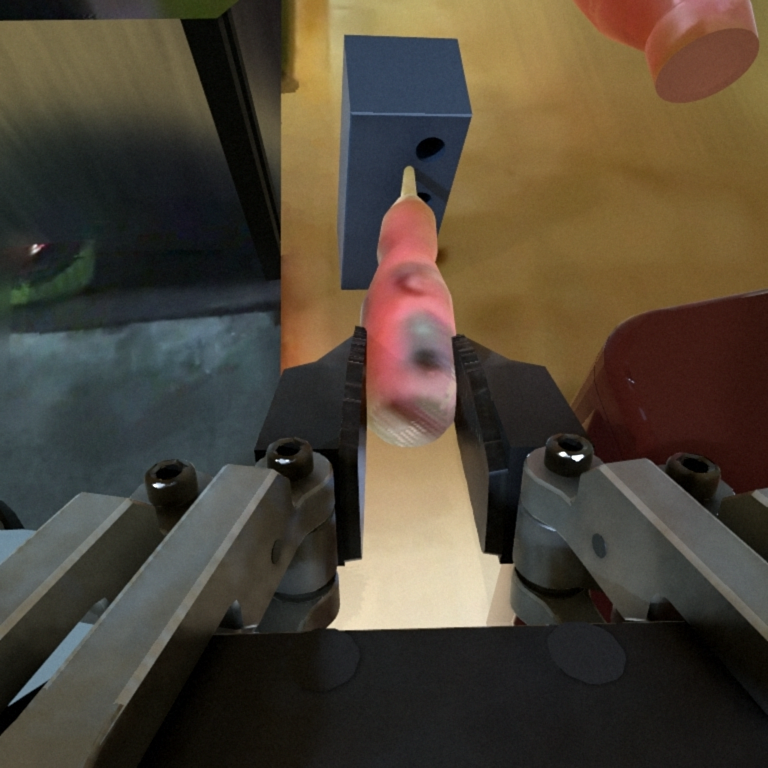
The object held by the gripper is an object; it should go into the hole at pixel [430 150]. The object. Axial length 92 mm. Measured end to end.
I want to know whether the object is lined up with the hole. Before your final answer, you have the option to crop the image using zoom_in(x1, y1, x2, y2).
zoom_in(320, 130, 500, 310)
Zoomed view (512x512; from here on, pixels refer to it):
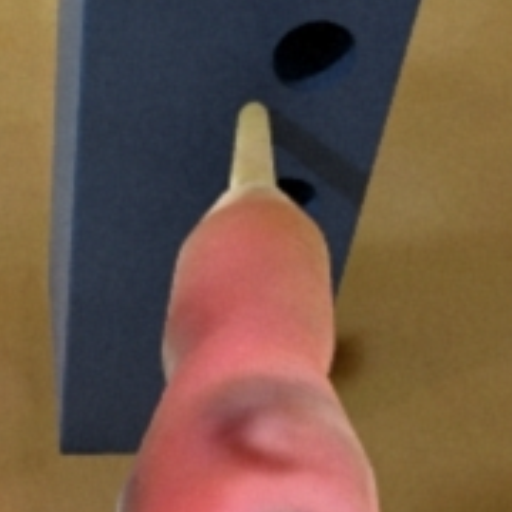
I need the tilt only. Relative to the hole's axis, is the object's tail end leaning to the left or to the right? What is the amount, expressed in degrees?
3° left
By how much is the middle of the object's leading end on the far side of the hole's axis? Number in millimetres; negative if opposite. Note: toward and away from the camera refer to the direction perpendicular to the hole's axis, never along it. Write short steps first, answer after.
Leading end at [253, 118], hole at [314, 57]
Gap along the axis ≈ 1.6 mm
Pushed straight in, it lands at [251, 106]
Its miss has a component of 36.5 px further from the camera
Scale that way ≈ 7.14 px/mm
Offset = 36.5 / 7.14 = 5.1 mm
=> 5.1
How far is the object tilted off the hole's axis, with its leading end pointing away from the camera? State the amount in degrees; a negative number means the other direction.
15
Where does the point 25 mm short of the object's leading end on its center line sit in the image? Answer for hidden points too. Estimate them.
[256, 265]
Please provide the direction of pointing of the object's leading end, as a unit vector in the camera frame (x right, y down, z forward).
[0.01, -0.79, 0.62]
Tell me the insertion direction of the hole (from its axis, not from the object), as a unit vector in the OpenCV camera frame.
[-0.08, -0.91, 0.40]
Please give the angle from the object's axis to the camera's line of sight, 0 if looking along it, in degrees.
32
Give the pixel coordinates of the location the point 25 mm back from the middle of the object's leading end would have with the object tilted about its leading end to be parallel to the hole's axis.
[278, 312]
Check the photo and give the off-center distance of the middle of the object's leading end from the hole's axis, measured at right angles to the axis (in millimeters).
8.8
